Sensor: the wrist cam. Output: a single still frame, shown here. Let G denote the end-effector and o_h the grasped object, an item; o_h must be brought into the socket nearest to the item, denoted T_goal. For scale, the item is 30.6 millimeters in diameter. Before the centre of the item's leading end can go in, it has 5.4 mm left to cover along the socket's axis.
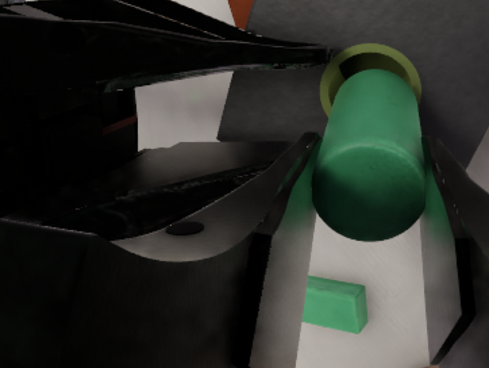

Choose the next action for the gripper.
Tilt the item's back end 4° away from the camera, pivoting on its leading end. Move the item 2 mm left and 4 mm towards the camera. Then slide it straight in.

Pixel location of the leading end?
[375, 108]

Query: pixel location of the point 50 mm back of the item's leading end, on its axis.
[370, 173]

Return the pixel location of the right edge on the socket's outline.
[412, 96]

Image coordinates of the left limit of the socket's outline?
[327, 89]

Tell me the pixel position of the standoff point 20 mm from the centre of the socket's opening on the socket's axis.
[368, 116]

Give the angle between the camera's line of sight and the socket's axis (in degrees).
23°

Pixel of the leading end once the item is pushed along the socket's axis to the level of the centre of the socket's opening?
[375, 102]
